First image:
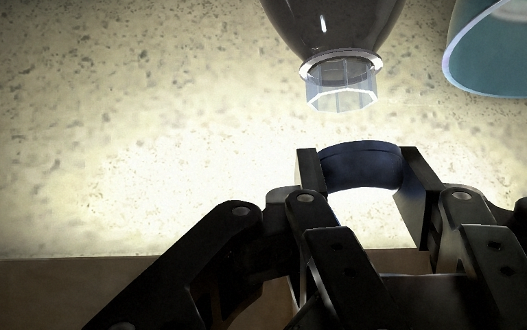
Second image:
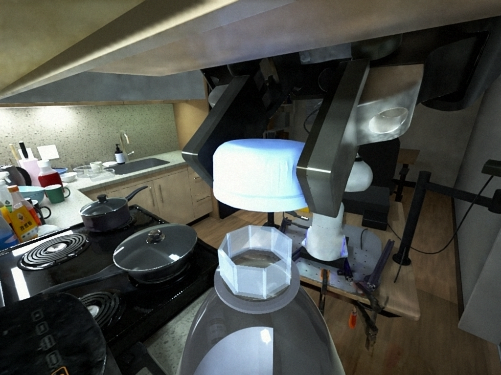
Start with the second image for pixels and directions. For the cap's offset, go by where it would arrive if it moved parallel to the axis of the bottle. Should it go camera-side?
No.
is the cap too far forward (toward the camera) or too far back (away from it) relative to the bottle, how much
too far forward, 1.2 mm
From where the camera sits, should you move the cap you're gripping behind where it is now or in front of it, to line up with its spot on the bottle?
Behind
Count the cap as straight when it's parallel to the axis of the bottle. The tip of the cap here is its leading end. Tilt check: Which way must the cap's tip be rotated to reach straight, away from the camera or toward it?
The tip must be rotated 3° away from the camera.
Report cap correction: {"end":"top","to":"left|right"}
{"end":"top","to":"left"}
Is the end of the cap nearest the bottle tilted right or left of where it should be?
left
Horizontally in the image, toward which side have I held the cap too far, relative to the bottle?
The right.
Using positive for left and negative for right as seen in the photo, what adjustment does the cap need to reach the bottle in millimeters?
+3.4 mm
